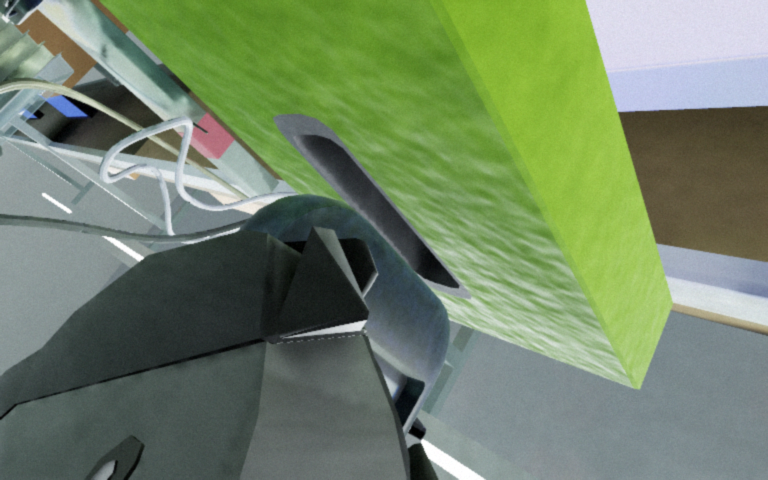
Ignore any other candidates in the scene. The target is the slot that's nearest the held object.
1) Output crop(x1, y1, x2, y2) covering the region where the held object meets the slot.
crop(160, 10, 560, 410)
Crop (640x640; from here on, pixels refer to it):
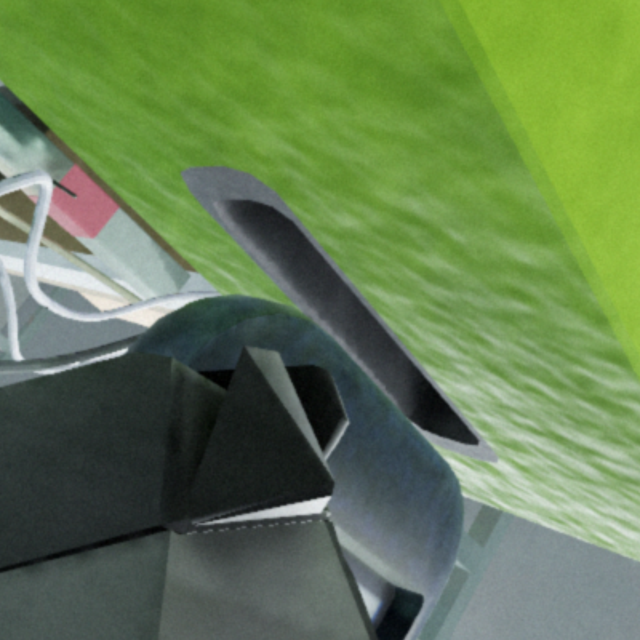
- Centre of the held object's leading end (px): (370, 391)
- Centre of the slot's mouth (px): (361, 339)
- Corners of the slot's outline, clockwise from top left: (201, 198), (275, 200), (488, 451), (416, 429)
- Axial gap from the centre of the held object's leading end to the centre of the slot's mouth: 9 mm
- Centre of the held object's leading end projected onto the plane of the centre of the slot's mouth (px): (408, 330)
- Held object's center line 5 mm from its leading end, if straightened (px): (349, 426)
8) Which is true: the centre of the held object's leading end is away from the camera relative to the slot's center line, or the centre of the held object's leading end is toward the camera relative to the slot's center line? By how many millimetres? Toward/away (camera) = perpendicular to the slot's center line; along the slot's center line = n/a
Toward, 13 mm
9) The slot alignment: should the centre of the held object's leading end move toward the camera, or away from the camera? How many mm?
Away, 13 mm
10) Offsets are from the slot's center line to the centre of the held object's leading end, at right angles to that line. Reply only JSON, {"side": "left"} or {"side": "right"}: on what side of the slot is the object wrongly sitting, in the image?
{"side": "right"}
